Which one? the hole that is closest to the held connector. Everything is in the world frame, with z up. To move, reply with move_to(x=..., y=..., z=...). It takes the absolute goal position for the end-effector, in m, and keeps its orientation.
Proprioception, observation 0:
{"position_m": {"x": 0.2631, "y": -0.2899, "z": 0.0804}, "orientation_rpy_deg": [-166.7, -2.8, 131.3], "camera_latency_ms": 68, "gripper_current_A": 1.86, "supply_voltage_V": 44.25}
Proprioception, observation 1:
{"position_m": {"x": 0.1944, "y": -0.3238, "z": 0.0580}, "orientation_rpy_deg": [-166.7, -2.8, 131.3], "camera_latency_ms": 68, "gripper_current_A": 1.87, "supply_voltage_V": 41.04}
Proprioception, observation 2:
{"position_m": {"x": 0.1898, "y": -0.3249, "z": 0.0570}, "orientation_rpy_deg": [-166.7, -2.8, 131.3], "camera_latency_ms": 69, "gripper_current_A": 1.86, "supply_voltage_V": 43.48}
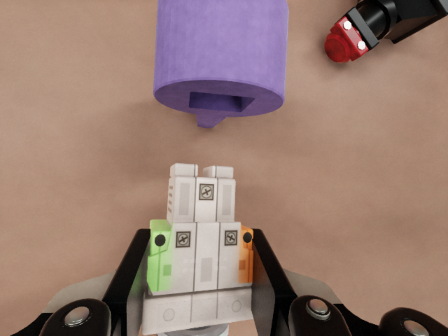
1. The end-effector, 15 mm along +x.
move_to(x=0.2048, y=-0.3249, z=0.0570)
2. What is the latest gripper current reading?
1.86 A
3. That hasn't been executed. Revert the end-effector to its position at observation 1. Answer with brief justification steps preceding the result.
Now at {"x": 0.1898, "y": -0.3249, "z": 0.0570}
Move by {"x": 0.0046, "y": 0.0011, "z": 0.0010}
x: 0.1898 + 0.0046 = 0.1944
y: -0.3249 + 0.0011 = -0.3238
z: 0.0570 + 0.0010 = 0.0580
Final answer: move_to(x=0.1944, y=-0.3238, z=0.0580)
